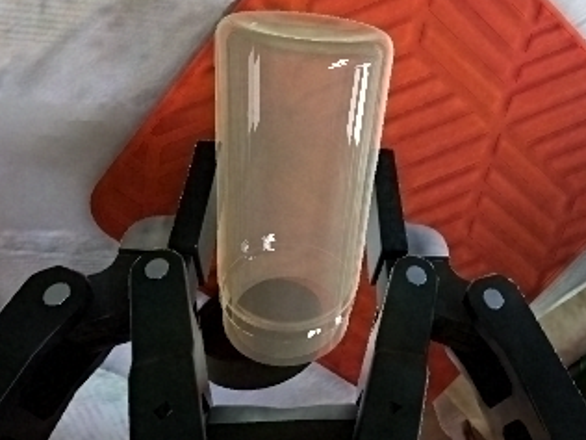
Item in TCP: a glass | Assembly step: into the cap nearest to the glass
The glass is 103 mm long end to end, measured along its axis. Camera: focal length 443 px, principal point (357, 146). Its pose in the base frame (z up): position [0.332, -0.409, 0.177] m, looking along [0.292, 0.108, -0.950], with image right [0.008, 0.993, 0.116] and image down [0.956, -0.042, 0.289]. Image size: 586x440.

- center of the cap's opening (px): (258, 314)
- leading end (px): (287, 313)
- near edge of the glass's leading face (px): (292, 366)
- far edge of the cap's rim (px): (257, 280)
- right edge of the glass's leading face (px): (347, 308)
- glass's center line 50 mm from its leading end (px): (295, 194)
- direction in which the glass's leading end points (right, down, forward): [-0.12, 0.90, 0.41]
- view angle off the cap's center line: 54°
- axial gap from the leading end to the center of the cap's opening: 0.0074 m
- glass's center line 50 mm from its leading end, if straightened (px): (279, 184)
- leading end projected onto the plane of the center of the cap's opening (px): (288, 330)
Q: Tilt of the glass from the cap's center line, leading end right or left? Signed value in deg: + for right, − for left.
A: -5
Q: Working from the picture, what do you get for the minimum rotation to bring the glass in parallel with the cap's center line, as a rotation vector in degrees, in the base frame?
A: [0, -9, 6]
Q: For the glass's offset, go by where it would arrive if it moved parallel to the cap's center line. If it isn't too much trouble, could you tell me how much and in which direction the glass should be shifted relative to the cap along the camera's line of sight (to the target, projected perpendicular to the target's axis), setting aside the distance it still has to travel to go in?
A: 11.6 mm away from the camera
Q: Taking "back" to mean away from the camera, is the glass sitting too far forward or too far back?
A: too far forward
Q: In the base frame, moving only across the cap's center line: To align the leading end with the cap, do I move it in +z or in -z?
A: -z
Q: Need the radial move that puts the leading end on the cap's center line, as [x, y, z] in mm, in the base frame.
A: [0.1, -11.9, -10.3]
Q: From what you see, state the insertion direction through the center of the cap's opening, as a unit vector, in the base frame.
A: [1.00, 0.00, 0.01]
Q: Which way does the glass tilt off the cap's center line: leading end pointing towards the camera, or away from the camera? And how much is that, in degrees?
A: away, 9°
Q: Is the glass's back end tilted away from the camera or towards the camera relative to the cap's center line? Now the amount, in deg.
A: towards, 9°
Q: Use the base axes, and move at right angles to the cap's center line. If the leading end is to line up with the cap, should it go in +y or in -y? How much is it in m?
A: -y, 0.0119 m
